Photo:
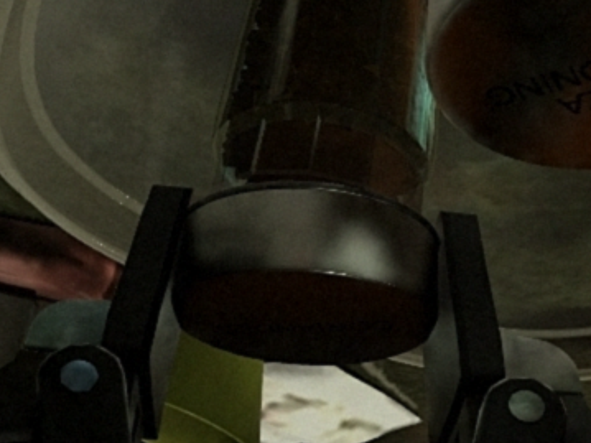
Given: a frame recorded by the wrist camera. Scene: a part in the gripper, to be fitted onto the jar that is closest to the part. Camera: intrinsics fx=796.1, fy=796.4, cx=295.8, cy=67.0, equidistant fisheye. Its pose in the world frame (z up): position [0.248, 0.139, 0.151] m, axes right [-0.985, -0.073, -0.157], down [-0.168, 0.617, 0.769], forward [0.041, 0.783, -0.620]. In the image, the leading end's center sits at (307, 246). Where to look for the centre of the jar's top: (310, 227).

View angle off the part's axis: 64°
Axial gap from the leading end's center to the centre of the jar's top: 5.4 mm
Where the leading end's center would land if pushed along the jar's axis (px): (311, 218)
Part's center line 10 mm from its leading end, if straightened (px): (298, 300)
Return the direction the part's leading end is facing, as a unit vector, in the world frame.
[0.08, 0.01, -1.00]
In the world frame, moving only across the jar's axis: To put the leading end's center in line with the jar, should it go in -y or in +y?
+y
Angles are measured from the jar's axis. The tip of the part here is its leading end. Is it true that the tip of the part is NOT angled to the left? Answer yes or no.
no
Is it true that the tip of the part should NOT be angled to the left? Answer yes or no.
yes
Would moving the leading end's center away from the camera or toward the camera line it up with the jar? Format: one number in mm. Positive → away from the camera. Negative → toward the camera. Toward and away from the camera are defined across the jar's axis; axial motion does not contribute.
3.3
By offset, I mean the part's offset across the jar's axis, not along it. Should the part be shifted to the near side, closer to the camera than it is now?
No
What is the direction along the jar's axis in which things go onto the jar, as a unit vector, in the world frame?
[0.00, 0.00, -1.00]
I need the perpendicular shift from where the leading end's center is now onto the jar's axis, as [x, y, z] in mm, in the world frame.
[-0.1, 3.3, 0.0]
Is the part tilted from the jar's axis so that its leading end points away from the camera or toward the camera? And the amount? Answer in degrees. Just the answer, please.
Away, 1°
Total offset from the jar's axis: 3.3 mm
